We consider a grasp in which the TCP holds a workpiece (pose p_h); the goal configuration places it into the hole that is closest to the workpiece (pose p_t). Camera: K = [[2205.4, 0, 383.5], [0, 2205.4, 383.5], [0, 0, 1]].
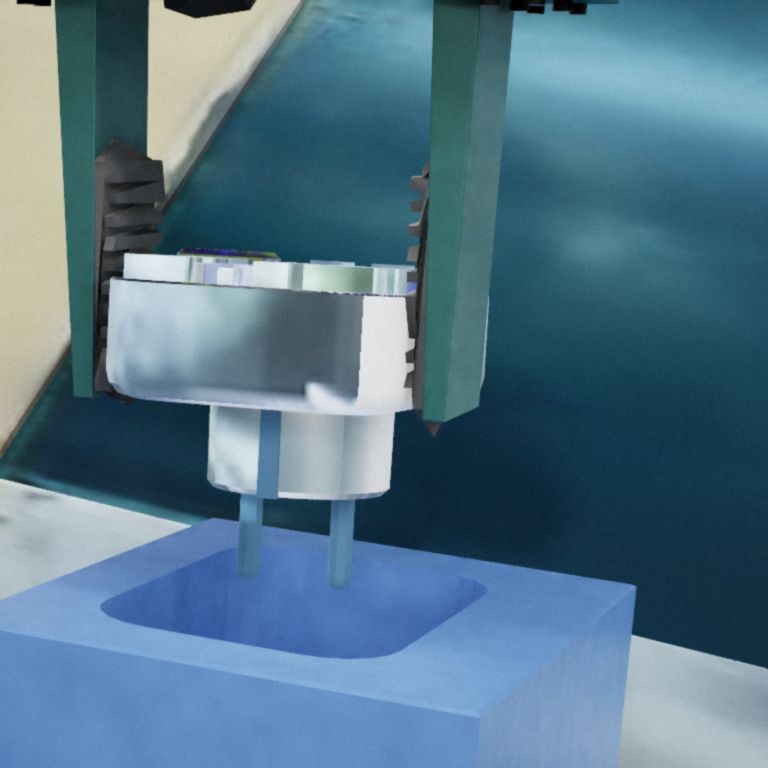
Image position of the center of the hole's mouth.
(303, 597)

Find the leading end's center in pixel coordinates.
(292, 584)

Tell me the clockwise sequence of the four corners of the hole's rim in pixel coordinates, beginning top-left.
(73, 613), (246, 540), (504, 582), (375, 667)

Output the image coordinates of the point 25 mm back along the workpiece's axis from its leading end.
(299, 458)

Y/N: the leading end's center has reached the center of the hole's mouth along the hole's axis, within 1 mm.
Yes

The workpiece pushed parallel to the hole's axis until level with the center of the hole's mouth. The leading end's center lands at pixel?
(292, 588)

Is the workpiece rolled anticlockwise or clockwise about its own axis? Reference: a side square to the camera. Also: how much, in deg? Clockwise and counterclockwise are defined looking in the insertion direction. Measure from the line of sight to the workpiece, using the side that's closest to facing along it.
19 degrees clockwise

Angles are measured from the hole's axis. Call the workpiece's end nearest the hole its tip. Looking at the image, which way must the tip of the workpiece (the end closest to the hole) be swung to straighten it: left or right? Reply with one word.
left

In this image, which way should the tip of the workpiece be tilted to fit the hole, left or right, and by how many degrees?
Left, 2 degrees

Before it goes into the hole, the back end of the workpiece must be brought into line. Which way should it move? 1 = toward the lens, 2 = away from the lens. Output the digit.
1

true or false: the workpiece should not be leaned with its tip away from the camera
false

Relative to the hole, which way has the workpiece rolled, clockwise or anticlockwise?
Anticlockwise

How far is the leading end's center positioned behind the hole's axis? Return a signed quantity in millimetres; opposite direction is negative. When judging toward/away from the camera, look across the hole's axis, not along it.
6

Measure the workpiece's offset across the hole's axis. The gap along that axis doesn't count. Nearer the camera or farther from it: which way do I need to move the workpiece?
Nearer the camera.
